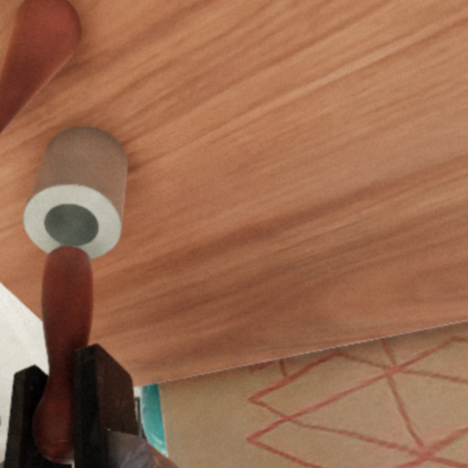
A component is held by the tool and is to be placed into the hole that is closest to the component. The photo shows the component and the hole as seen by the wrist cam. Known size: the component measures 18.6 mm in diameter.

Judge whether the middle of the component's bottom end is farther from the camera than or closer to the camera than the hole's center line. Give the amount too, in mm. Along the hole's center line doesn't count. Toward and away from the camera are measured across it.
Farther, 11.5 mm
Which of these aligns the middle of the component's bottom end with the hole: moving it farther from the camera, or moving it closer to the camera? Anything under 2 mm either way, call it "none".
Closer
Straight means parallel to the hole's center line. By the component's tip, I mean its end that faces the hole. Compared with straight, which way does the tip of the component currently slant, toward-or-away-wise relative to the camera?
Away from the camera
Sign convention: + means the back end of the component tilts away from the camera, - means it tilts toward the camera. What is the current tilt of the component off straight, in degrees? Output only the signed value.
-3
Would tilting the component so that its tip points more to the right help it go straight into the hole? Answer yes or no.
yes
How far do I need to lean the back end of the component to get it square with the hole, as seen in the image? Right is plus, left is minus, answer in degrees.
-8°
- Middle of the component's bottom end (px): (68, 262)
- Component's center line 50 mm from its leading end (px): (66, 381)
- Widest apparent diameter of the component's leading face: 47 px
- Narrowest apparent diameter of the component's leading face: 34 px
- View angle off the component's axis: 43°
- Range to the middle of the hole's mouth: 16.4 cm
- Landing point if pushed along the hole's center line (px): (71, 248)
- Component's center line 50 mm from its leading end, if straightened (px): (42, 382)
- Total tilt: 8°
